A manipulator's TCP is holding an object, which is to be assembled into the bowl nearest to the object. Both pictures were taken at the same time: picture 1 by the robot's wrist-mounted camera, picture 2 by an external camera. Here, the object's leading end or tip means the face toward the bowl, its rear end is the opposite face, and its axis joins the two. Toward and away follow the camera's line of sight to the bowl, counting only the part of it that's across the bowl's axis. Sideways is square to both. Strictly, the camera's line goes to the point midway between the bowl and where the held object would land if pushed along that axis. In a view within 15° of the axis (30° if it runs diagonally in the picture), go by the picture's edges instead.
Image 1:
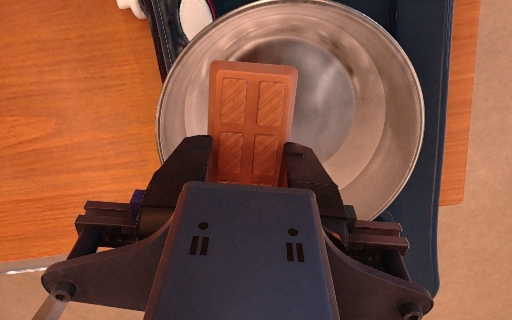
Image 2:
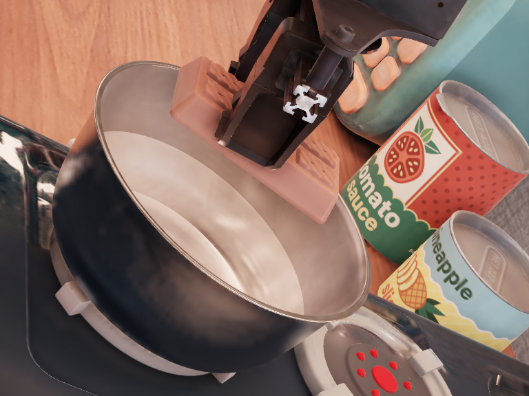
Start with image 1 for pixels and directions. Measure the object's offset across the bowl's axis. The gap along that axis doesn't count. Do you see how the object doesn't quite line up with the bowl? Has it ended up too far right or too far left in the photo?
It's ended up too far left.

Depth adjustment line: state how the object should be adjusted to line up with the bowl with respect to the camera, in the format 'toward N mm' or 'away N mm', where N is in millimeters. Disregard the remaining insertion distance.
away 2.3 mm

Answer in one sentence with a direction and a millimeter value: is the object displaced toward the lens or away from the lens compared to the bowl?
It is displaced 2.3 mm toward the lens.

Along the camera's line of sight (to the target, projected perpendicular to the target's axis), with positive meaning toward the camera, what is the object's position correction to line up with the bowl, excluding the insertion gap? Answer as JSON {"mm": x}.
{"mm": -2.3}

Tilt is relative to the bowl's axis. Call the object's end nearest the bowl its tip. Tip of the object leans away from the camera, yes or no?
Yes

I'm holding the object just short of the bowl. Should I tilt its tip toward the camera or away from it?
Toward the camera.

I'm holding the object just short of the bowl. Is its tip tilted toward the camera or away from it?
Away from the camera.
